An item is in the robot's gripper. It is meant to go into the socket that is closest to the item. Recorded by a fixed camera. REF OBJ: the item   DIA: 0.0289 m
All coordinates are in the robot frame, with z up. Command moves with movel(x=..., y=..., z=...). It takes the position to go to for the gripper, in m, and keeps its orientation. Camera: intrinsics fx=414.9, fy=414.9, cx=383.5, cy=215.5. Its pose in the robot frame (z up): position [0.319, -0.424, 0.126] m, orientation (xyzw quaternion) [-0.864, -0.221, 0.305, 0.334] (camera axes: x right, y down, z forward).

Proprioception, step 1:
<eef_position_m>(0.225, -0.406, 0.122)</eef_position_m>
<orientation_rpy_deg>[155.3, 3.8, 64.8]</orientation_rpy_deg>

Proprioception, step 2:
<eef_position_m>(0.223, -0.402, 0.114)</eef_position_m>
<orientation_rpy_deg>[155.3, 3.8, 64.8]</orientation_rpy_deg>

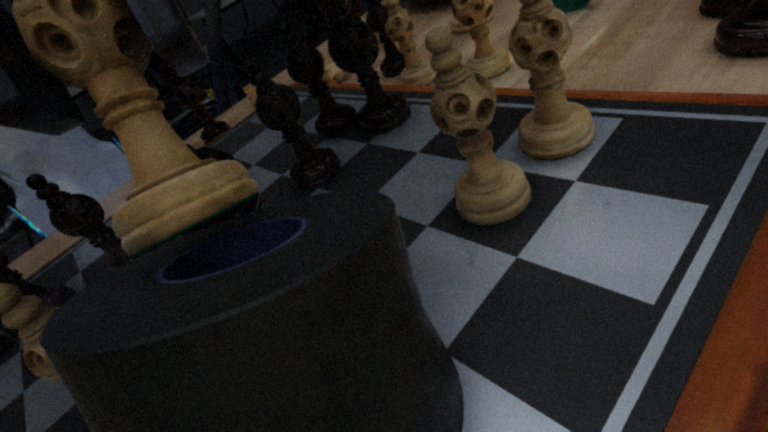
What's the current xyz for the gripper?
(0.223, -0.402, 0.114)
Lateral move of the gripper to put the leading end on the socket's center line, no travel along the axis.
movel(x=0.225, y=-0.398, z=0.113)
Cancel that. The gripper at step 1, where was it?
(0.225, -0.406, 0.122)
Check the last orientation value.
[155.3, 3.8, 64.8]
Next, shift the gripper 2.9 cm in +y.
movel(x=0.223, y=-0.373, z=0.114)
